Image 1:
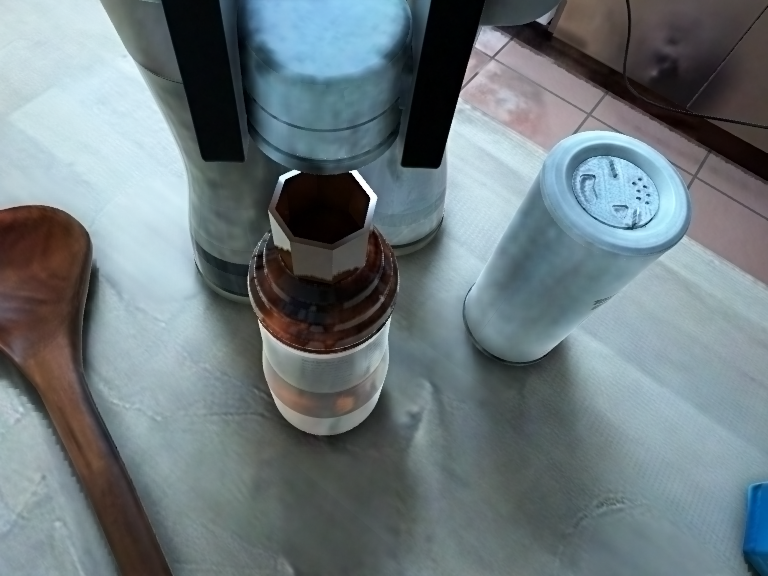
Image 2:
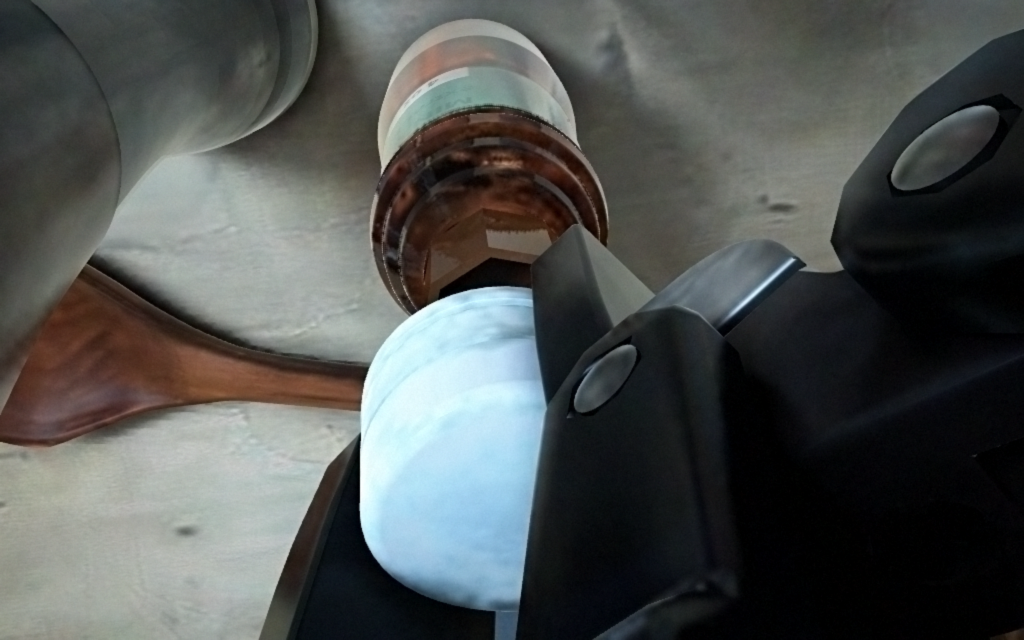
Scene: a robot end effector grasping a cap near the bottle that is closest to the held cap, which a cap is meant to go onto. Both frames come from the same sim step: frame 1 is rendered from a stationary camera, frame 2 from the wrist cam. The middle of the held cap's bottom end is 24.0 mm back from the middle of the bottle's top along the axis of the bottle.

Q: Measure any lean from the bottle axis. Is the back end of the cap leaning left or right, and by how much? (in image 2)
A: Right, 2°
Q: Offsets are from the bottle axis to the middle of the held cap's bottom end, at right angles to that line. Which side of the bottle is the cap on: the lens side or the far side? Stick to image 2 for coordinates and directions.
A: the lens side
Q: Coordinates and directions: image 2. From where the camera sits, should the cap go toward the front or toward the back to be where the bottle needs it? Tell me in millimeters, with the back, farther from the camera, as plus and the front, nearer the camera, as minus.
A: +3 mm
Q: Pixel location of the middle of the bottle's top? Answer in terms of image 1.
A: x=323, y=203
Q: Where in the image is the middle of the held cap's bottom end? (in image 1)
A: x=324, y=110
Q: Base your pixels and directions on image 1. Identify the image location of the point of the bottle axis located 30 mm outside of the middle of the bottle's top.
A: x=322, y=101
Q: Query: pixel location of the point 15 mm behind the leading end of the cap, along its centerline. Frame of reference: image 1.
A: x=325, y=43
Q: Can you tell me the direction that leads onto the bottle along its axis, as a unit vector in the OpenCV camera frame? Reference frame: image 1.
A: [-0.10, 0.44, 0.90]
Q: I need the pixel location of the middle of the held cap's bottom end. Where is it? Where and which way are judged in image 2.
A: x=496, y=401
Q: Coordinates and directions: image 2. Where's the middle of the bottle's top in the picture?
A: x=505, y=327
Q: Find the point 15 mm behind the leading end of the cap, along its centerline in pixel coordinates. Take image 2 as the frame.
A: x=513, y=487
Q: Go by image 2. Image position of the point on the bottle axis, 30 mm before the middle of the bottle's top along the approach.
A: x=525, y=454
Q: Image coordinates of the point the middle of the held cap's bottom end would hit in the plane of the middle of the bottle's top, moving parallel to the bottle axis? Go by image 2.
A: x=485, y=308
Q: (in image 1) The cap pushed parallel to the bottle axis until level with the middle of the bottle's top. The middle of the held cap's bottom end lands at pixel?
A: x=325, y=188
